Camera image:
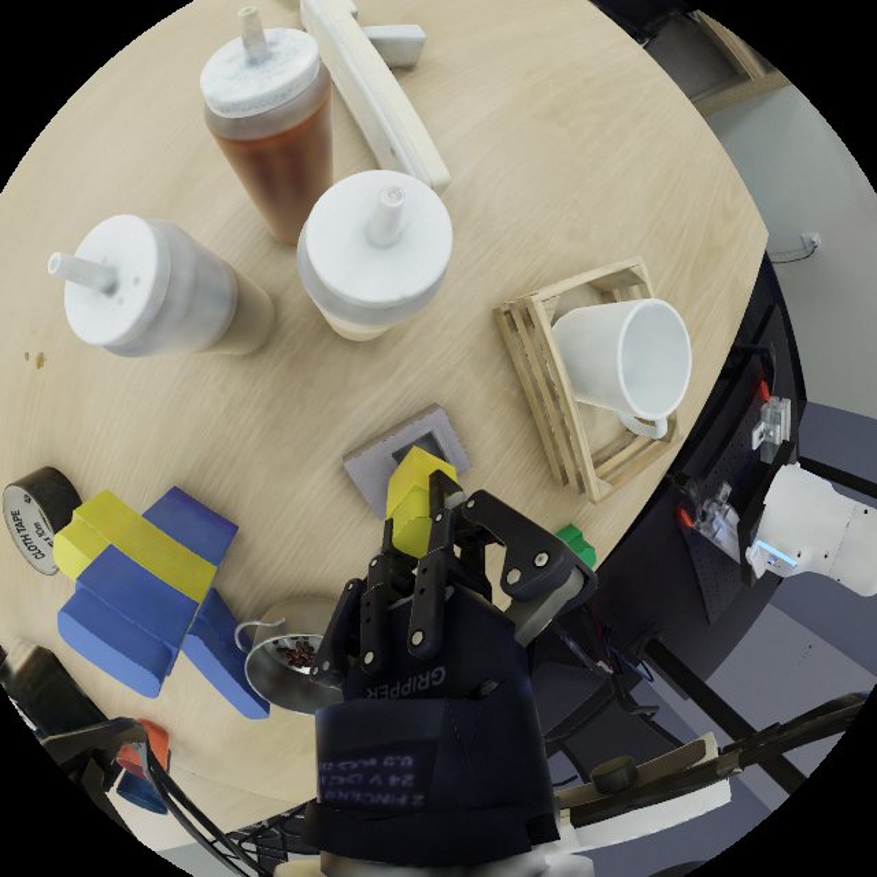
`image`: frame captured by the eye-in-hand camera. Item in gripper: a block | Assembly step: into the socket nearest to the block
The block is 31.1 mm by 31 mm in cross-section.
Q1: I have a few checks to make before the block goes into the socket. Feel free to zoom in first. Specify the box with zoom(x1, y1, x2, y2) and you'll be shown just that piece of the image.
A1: zoom(350, 420, 530, 600)
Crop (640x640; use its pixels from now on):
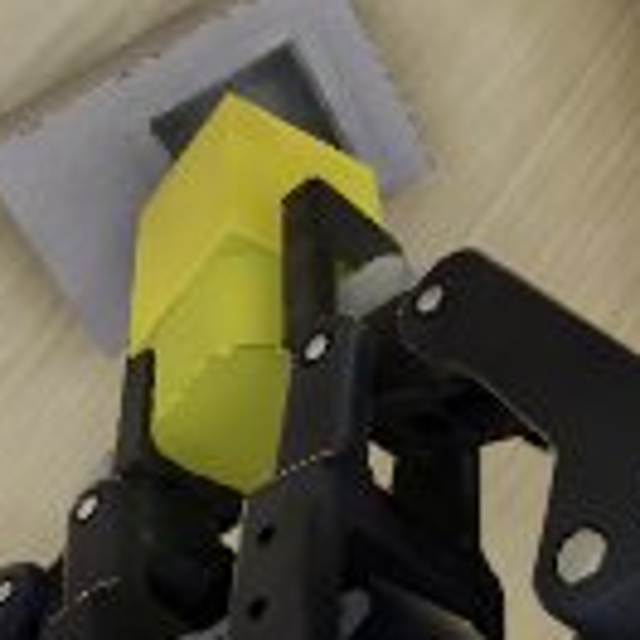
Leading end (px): (255, 193)
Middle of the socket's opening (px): (259, 149)
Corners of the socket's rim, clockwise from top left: (146, 123), (294, 37), (367, 174), (226, 256)
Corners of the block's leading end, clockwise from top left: (228, 91), (375, 170), (280, 283), (138, 215)
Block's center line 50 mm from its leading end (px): (263, 390)
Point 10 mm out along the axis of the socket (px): (270, 165)
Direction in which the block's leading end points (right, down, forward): [-0.06, -0.50, 0.86]
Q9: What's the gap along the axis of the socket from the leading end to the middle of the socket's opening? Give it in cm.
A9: Hard to tell at this size: probably 0.00 to 2.30 cm. A closer look would settle it.
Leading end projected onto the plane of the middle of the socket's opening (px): (235, 161)
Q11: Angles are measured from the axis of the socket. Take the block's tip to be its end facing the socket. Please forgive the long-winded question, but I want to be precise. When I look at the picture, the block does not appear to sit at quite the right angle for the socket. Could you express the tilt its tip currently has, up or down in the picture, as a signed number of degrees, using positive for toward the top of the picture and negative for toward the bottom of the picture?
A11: +16°
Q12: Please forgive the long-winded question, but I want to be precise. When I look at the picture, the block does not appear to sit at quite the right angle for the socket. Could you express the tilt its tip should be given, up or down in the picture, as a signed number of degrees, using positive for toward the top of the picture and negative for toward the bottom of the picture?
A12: -16°
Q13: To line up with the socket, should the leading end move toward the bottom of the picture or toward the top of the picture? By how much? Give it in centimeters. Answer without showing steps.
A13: Up, 0.21 cm
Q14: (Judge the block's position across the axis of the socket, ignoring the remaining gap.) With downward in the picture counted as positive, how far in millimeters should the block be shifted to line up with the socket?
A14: -2.1 mm
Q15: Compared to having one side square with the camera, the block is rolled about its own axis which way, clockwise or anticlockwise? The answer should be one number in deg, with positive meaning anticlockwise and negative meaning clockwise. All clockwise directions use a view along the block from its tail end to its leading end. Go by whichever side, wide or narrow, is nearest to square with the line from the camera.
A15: -34
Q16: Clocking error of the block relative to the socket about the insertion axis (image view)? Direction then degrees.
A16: CCW 31 deg
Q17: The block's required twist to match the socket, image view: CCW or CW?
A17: CW
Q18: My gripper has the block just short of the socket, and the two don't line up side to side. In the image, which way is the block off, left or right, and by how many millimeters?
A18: Left, 4.8 mm
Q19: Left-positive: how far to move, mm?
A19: -4.8 mm
